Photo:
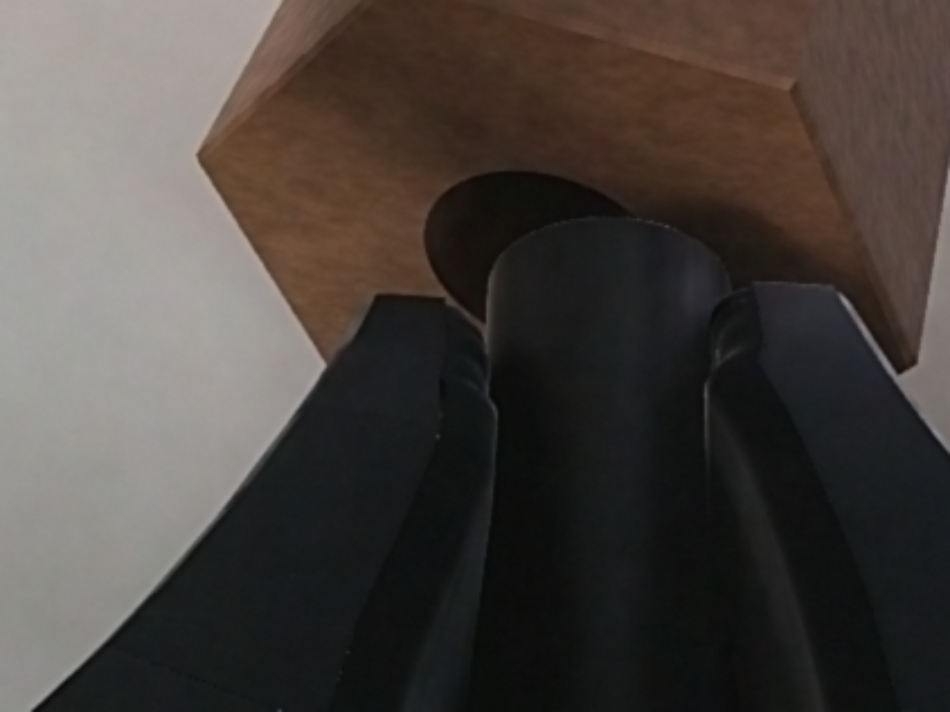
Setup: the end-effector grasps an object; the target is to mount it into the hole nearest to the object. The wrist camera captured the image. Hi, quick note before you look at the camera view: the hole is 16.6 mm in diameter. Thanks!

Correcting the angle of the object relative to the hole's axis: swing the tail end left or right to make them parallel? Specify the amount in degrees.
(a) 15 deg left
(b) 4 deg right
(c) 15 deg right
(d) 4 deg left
a

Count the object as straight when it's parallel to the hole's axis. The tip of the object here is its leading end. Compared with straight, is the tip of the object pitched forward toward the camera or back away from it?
The tip is pitched forward toward the camera.

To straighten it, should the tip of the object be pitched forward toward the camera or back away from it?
The tip should be pitched back away from the camera.

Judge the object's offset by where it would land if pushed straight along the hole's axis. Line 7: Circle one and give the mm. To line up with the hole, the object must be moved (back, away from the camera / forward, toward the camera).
Back, away from the camera, 7.3 mm

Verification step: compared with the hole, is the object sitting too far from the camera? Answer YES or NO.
NO
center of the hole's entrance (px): (547, 264)
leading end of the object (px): (609, 285)
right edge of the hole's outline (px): (669, 307)
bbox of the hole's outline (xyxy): [423, 170, 673, 352]
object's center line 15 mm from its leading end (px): (606, 519)
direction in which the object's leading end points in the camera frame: [0.01, -0.70, 0.71]
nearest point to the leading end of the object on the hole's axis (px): (521, 335)
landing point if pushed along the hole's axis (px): (632, 213)
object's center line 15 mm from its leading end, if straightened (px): (543, 491)
